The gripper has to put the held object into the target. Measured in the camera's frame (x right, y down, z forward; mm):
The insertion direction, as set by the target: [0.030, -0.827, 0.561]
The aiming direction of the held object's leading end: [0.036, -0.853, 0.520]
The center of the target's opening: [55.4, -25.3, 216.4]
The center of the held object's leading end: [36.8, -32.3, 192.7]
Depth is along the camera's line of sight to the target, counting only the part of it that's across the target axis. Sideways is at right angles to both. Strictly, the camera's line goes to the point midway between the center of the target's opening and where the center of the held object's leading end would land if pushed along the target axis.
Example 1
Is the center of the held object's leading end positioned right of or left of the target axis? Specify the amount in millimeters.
Left, 11.5 mm
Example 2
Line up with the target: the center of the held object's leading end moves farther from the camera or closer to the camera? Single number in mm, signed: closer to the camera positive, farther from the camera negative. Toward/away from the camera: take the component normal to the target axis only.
-27.5
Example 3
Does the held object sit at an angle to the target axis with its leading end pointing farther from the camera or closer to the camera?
Closer
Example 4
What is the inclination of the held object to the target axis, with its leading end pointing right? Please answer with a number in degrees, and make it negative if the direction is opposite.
1
